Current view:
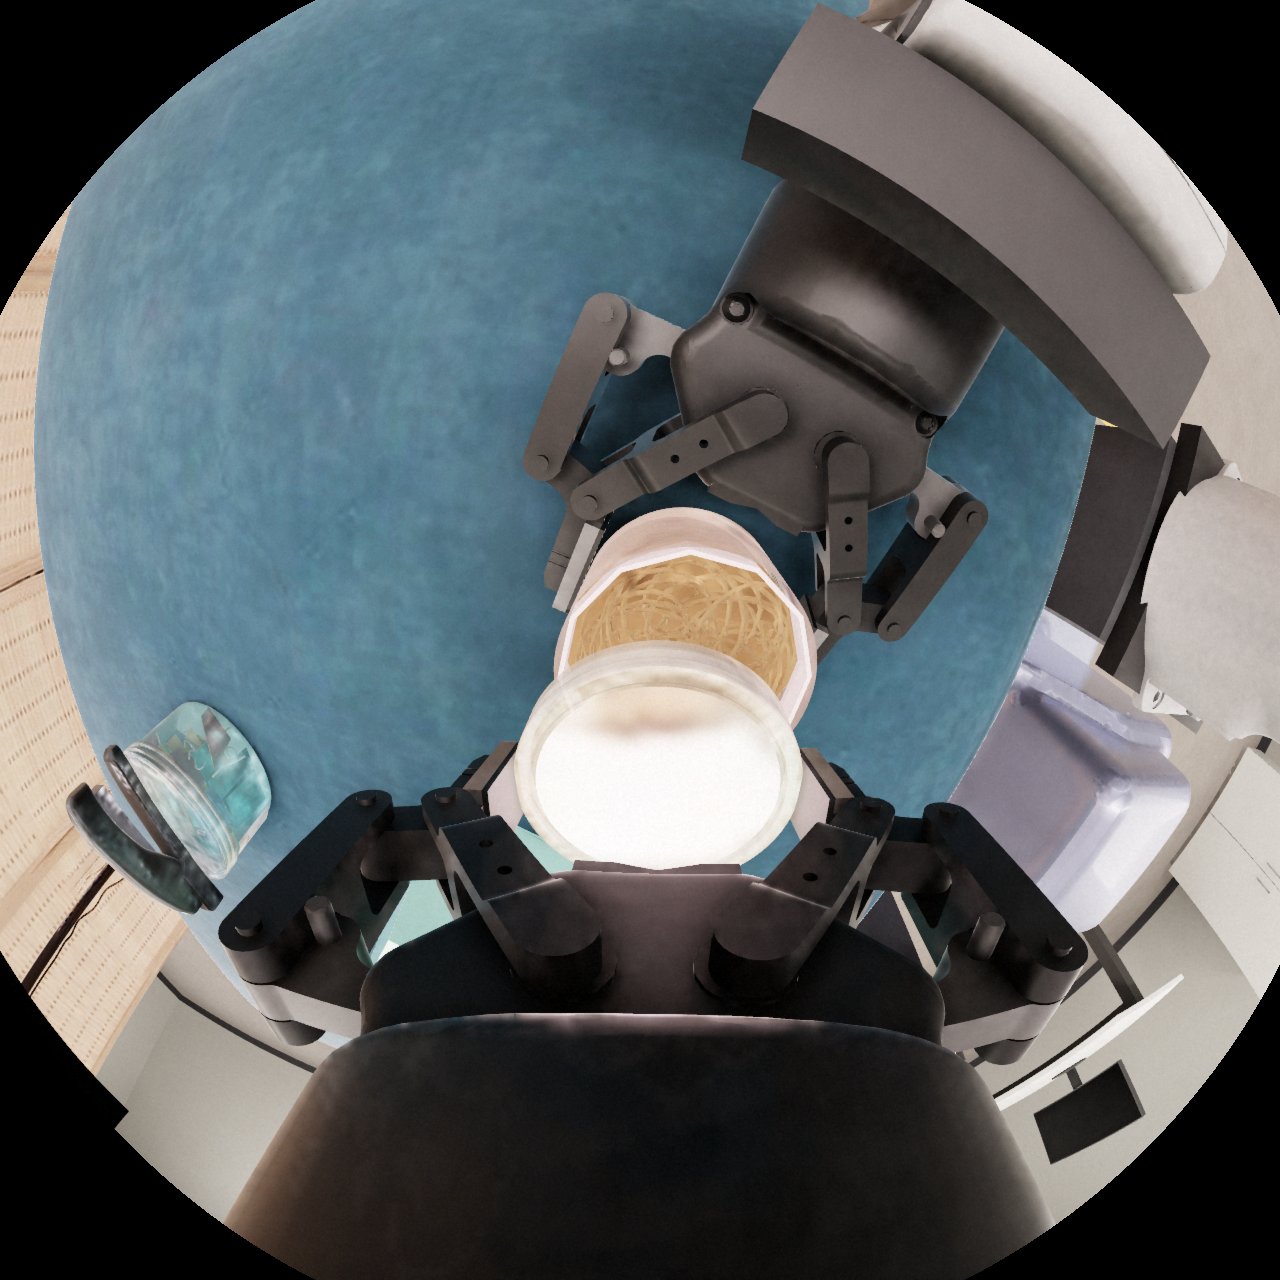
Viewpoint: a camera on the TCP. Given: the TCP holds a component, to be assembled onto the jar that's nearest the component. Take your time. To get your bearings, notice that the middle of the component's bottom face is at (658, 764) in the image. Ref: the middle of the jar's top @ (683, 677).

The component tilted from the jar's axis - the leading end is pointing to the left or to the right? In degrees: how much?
2° right

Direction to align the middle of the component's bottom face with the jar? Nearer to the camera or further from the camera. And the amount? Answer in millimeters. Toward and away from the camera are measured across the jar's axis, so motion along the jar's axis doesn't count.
26.2 mm nearer

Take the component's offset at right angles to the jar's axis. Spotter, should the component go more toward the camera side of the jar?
Yes

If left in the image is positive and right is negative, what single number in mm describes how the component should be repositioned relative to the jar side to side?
-9.4 mm

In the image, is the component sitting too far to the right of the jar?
No

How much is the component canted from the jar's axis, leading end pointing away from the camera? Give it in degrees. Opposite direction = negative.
0

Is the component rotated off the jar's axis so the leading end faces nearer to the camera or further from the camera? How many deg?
0°
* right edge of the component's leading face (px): (792, 754)
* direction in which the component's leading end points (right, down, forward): [0.04, -0.40, 0.92]
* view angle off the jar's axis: 28°
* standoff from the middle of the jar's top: 6.2 mm
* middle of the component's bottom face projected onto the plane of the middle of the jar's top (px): (657, 752)
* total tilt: 2°
